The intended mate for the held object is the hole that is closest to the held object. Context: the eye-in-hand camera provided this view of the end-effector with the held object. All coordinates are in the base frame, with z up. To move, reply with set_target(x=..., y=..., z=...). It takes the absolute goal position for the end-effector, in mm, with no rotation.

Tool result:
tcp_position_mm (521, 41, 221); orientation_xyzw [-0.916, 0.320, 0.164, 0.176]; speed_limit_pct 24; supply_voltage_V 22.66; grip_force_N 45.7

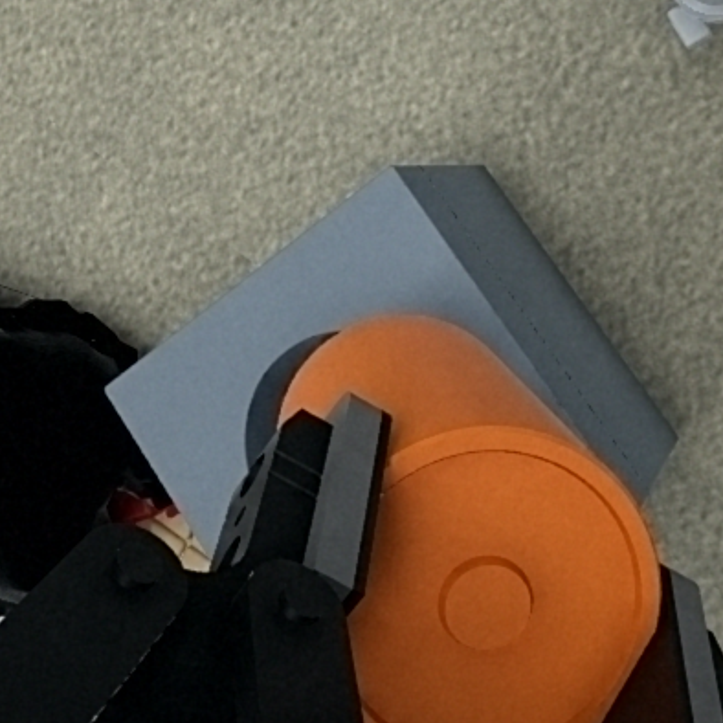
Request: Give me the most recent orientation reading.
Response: [-0.916, 0.320, 0.164, 0.176]
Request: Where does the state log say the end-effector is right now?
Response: (521, 41, 221)
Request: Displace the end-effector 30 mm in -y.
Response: set_target(x=521, y=11, z=221)
